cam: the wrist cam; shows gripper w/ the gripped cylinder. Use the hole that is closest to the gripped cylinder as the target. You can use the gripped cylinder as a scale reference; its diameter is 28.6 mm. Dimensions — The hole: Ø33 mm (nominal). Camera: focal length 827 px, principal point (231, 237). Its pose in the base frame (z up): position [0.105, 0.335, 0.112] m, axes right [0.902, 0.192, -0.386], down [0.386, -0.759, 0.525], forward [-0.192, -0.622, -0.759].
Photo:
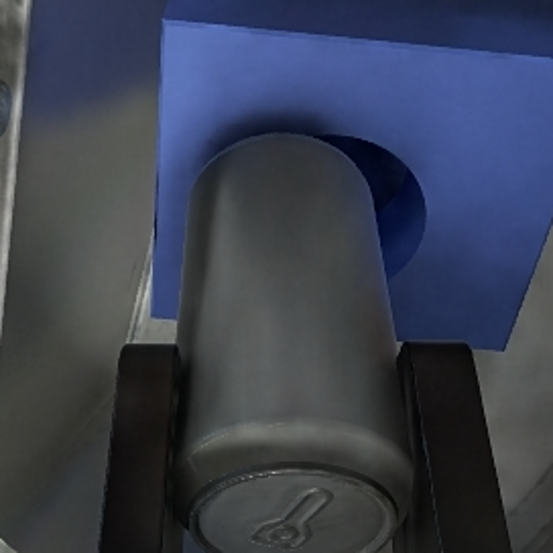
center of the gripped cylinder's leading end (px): (279, 203)
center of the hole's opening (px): (325, 223)
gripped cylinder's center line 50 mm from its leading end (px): (290, 490)
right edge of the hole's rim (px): (426, 218)
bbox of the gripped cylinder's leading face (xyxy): [190, 130, 369, 266]
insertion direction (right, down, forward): [0.05, -0.57, 0.82]
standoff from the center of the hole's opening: 5.0 mm
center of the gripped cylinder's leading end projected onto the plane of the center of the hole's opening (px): (279, 186)

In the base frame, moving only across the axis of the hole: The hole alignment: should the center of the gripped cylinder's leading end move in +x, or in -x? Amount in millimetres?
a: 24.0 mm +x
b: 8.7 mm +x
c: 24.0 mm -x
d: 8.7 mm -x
b

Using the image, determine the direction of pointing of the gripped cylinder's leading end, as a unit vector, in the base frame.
[-0.39, 0.06, -0.92]

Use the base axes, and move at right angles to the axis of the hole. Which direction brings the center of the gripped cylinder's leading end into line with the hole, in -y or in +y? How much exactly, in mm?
-y, 5.2 mm

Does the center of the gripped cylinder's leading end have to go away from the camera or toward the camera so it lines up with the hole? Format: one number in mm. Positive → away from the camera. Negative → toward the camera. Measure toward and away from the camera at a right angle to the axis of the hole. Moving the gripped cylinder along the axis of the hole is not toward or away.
7.6

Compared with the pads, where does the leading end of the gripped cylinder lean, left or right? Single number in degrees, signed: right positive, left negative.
0

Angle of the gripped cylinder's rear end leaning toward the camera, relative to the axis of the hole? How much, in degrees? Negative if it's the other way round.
-8

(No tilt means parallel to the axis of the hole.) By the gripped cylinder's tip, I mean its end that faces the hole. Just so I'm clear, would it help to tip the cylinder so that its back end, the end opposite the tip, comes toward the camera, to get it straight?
Yes
